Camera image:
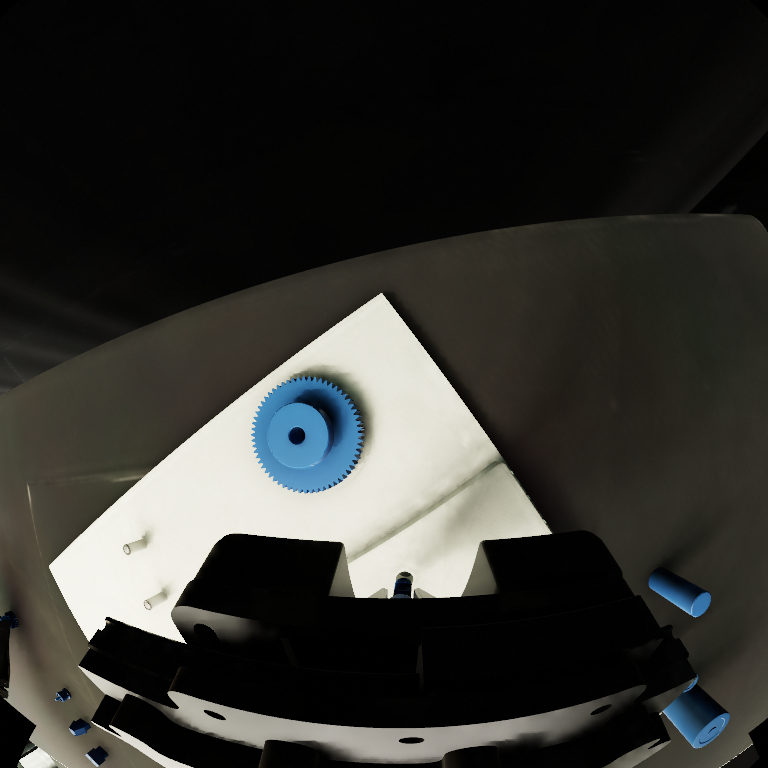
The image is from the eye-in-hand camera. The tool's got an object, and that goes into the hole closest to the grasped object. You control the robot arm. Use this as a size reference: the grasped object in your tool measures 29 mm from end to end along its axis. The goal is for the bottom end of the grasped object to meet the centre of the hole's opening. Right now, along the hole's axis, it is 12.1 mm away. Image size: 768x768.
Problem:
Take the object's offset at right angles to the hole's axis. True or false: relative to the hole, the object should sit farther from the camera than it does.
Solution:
True

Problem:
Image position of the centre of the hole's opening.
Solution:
[404, 579]

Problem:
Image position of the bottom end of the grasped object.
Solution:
[403, 584]

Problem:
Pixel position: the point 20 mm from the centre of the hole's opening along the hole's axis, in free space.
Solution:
[402, 595]

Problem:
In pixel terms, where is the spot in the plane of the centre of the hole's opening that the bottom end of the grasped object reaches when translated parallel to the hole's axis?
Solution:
[404, 575]

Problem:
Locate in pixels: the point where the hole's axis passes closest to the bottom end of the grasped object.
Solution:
[403, 588]

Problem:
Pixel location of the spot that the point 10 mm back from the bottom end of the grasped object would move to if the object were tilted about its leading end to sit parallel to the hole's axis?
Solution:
[402, 592]
